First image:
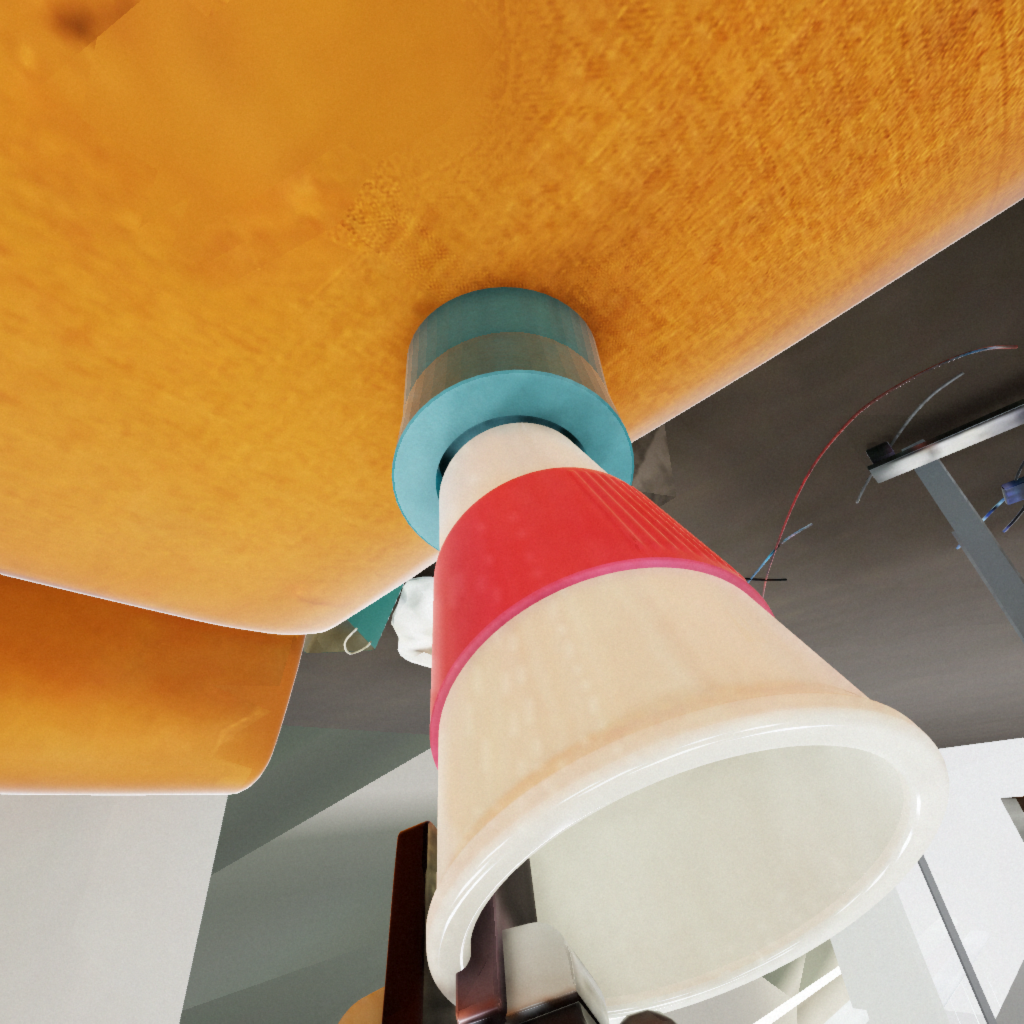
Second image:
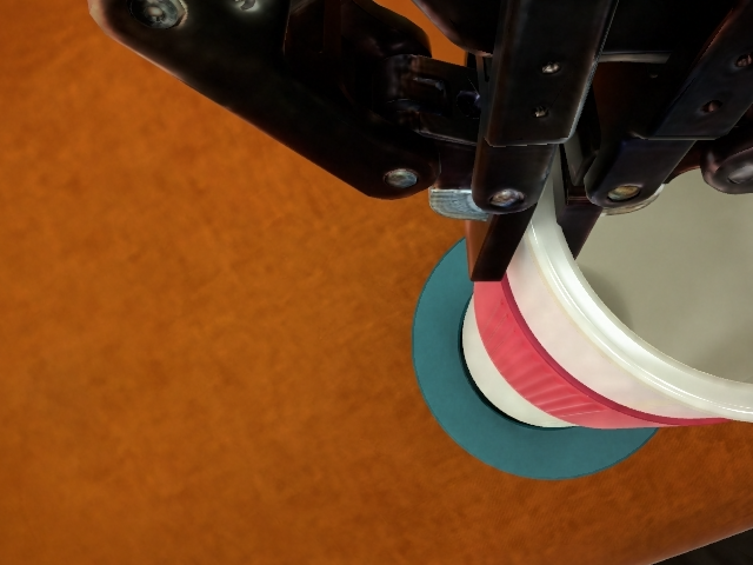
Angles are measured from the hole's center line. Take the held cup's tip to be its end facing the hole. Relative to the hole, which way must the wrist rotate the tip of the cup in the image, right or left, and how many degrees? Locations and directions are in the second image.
Right, 10 degrees

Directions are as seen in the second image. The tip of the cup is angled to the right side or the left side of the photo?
It is angled to the left side.

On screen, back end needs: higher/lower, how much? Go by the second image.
Lower, 8°

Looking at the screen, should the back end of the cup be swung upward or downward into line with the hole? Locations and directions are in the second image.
downward

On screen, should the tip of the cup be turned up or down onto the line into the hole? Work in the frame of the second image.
up
